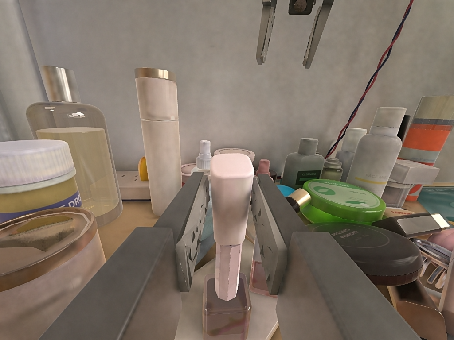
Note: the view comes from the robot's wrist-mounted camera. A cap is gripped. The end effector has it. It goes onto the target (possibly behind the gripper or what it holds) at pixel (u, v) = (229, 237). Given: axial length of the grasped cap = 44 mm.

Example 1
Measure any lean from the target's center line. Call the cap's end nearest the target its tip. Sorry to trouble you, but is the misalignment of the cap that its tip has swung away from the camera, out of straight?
Yes
